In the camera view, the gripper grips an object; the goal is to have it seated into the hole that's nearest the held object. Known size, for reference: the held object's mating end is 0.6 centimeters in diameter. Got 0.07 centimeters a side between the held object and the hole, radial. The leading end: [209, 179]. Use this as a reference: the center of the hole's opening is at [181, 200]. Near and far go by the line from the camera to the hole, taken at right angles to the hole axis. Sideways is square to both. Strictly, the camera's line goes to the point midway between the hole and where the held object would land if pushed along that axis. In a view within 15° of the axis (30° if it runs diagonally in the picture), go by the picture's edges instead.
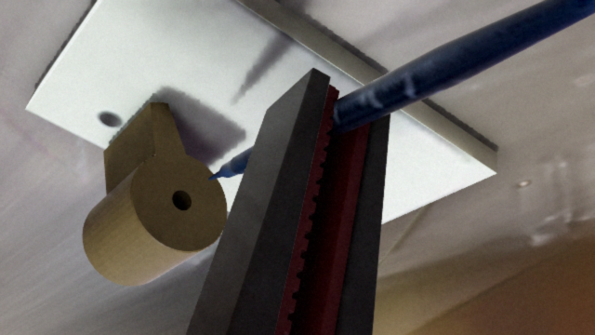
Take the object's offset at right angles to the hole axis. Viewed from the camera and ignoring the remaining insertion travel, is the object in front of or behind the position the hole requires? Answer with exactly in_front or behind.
behind
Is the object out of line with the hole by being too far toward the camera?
No
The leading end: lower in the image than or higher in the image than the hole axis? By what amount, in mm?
0 mm
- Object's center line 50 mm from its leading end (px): [270, 149]
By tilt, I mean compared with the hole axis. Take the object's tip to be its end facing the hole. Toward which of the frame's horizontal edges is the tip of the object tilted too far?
Toward the top edge
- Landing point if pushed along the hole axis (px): [194, 190]
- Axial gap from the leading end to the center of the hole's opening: 11 mm
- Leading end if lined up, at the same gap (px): [197, 189]
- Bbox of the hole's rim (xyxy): [172, 190, 191, 210]
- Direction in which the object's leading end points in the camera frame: [-0.46, 0.18, 0.87]
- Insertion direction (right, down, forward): [-0.60, 0.39, 0.70]
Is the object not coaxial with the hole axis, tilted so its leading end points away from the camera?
Yes
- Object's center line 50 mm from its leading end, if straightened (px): [296, 114]
